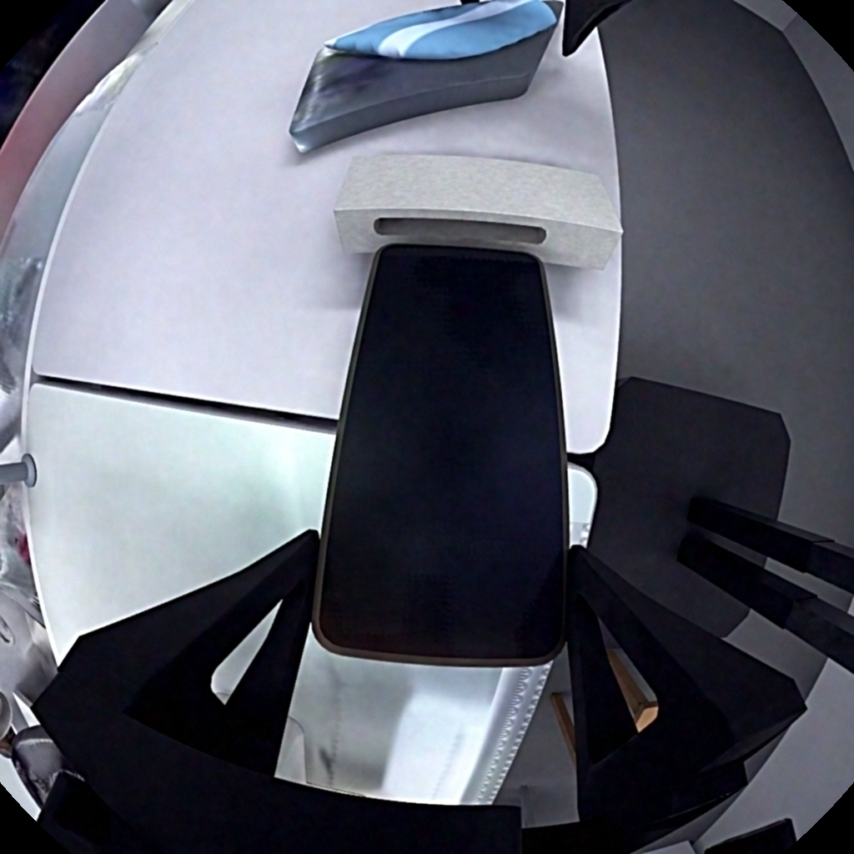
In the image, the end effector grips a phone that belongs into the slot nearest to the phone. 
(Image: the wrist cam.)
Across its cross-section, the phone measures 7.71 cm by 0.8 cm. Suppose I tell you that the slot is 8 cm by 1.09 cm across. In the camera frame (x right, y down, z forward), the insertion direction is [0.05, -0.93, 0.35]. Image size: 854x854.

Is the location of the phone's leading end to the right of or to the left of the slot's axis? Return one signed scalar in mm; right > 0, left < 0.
-0.4

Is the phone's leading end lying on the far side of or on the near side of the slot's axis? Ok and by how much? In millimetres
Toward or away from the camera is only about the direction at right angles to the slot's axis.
Far side, 7.4 mm

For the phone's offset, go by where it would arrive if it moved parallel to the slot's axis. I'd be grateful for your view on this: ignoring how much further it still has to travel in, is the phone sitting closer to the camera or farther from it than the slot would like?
farther

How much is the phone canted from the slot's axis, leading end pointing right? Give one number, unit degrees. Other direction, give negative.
1.1

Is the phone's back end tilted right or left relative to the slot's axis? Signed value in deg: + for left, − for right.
1.1

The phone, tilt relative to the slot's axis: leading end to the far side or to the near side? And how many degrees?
Far side, 3.0 degrees

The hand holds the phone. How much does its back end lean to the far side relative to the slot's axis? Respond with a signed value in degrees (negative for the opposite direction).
-3.0

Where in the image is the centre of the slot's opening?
(460,228)

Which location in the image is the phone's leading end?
(460,249)

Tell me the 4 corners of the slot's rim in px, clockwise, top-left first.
(372,217), (548,228), (543,245), (374,235)

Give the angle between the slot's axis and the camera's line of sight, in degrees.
39.4 degrees

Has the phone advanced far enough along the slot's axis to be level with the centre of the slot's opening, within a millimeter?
No

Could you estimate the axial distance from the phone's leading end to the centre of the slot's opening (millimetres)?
6.3 mm

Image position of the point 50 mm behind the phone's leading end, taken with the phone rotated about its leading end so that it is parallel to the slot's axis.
(459,336)

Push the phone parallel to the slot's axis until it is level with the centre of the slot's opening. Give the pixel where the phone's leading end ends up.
(460,240)
